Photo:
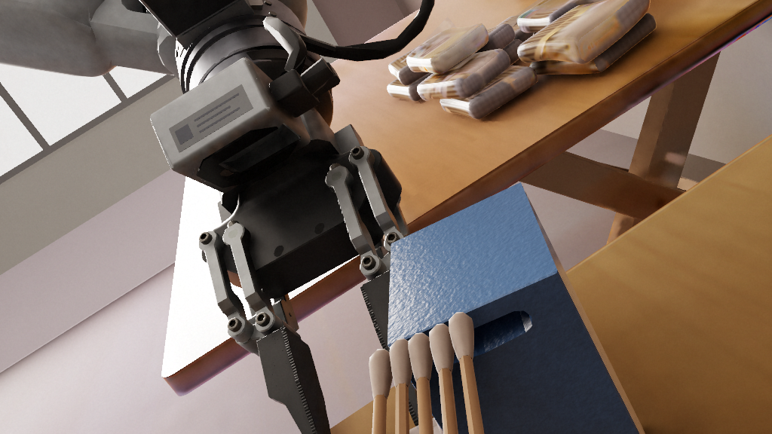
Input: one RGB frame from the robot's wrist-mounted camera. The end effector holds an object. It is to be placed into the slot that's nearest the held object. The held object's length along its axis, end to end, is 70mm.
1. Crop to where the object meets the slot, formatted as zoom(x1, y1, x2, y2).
zoom(200, 34, 600, 434)
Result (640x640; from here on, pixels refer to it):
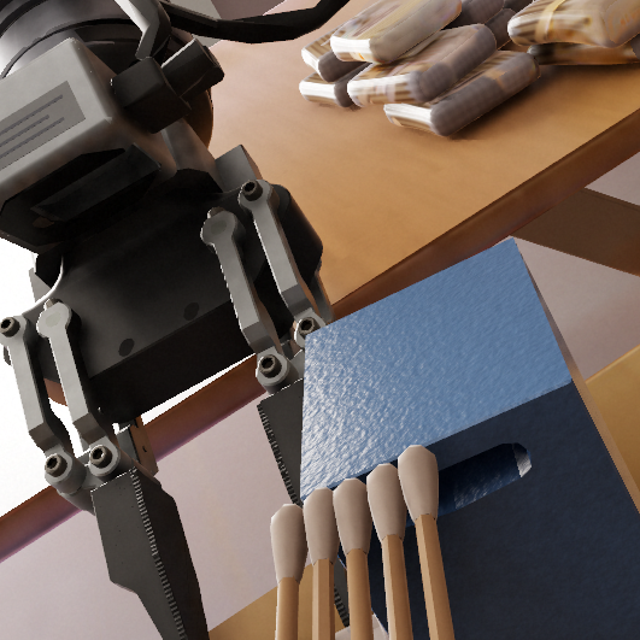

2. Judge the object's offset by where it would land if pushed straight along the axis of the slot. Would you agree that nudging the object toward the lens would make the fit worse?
Yes

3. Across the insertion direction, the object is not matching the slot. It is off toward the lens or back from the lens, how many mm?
Toward the lens, 5 mm.

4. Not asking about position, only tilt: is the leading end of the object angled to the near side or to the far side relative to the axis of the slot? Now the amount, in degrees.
0°

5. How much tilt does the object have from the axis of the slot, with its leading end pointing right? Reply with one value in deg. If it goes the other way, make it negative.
0

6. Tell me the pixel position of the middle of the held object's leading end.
[355, 481]

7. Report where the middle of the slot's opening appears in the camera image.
[448, 490]

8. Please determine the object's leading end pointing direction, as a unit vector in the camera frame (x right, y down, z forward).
[0.02, -0.41, 0.91]

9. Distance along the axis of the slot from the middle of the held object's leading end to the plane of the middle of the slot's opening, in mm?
3 mm

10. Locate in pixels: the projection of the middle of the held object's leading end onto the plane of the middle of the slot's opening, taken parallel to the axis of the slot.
[354, 466]
